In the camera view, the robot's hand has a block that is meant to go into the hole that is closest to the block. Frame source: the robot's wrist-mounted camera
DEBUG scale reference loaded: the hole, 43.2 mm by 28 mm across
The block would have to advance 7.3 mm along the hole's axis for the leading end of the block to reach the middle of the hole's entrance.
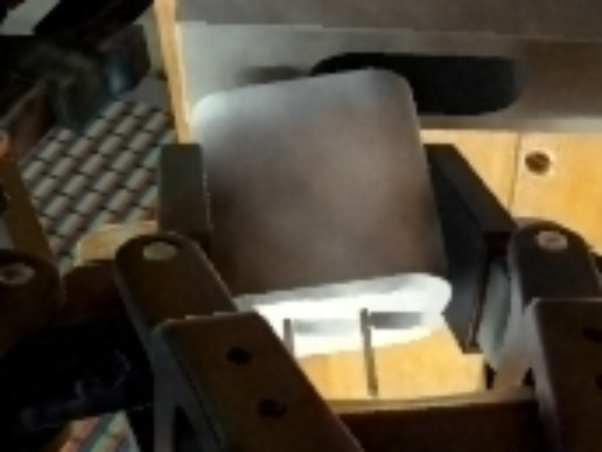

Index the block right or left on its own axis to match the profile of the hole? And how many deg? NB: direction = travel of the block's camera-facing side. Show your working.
Across its leading end, its midline runs from (194, 138) to (411, 107)
Matched to the hole, that would run from (192, 127) to (410, 118)
So it's rolled about 10° left
=> 10° right
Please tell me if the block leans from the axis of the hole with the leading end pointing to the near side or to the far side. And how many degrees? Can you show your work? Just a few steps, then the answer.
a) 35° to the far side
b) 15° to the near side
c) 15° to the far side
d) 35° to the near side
If it were straight, the block would be seen about 68° from end-on
It's seen about 53° from end-on
Its back end leans 68 - 53 = 15° to the near side, so its leading end points to the far side
=> c
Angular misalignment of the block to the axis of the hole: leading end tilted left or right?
Left
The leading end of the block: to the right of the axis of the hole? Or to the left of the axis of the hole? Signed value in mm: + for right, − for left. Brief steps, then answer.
Leading end at (302, 123), hole at (418, 86)
Gap along the axis ≈ 7.3 mm
Pushed straight in, it lands at (302, 88)
Its miss has a component of 116.0 px left
Scale that way ≈ 5.15 px/mm
Offset = 116.0 / 5.15 = 22.5 mm
=> -22.5
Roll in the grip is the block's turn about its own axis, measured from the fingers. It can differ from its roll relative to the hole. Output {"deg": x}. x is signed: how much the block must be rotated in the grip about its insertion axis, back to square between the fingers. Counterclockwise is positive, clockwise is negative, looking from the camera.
{"deg": -14}
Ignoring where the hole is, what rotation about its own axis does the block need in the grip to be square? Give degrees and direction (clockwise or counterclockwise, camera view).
14° clockwise
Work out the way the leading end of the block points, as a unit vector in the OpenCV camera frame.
[-0.03, -0.78, 0.62]
